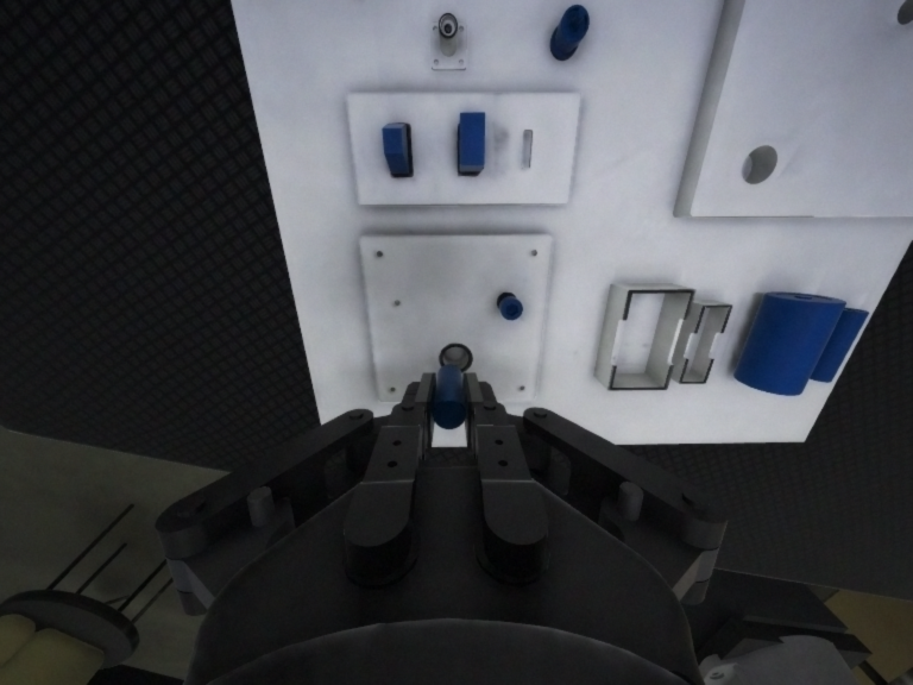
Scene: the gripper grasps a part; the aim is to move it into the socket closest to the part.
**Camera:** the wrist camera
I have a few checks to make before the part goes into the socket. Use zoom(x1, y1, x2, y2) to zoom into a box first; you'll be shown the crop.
zoom(390, 300, 520, 430)
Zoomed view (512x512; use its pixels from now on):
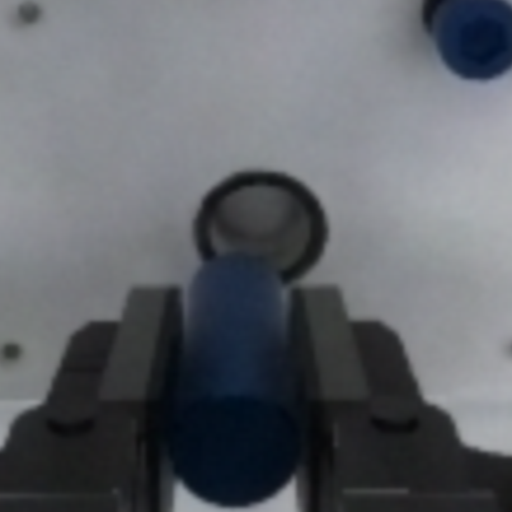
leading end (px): [236, 297]
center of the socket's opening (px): [260, 231]
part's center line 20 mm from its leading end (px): [235, 349]
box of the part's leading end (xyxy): [187, 251, 285, 342]
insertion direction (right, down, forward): [-0.01, -0.36, 0.93]
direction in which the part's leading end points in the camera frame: [-0.02, -0.26, 0.97]
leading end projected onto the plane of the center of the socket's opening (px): [236, 260]
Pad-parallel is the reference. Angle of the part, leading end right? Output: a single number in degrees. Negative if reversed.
0.0
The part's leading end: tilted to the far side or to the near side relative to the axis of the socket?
far side
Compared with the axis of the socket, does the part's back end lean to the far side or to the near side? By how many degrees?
6.2 degrees to the near side
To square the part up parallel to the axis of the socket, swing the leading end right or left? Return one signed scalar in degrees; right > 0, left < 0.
0.4
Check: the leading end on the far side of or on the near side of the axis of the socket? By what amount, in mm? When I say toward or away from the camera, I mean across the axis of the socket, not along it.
5.4 mm to the far side
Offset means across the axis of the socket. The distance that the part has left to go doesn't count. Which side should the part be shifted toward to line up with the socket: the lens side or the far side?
the lens side
